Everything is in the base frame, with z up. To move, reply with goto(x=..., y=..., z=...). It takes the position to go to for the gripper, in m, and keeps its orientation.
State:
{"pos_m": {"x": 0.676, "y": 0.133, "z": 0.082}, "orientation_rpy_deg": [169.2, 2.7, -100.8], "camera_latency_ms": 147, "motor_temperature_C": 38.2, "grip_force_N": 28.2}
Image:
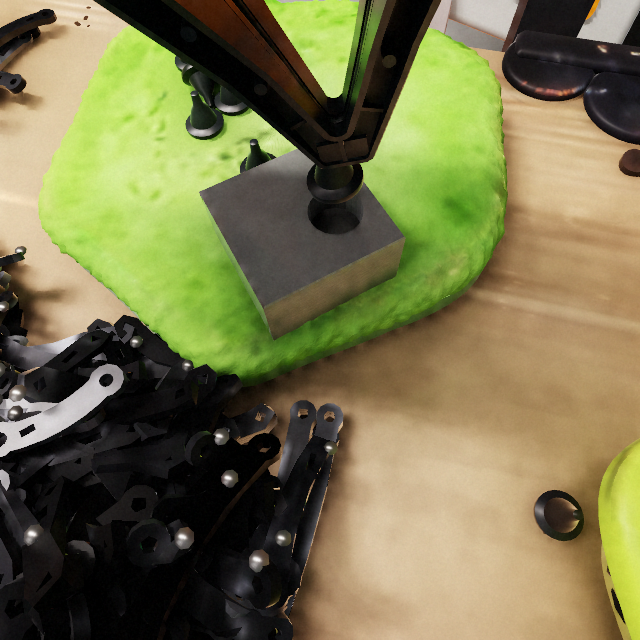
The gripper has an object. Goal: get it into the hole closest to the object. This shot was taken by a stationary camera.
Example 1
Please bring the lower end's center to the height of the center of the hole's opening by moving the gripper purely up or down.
goto(x=0.676, y=0.133, z=0.067)
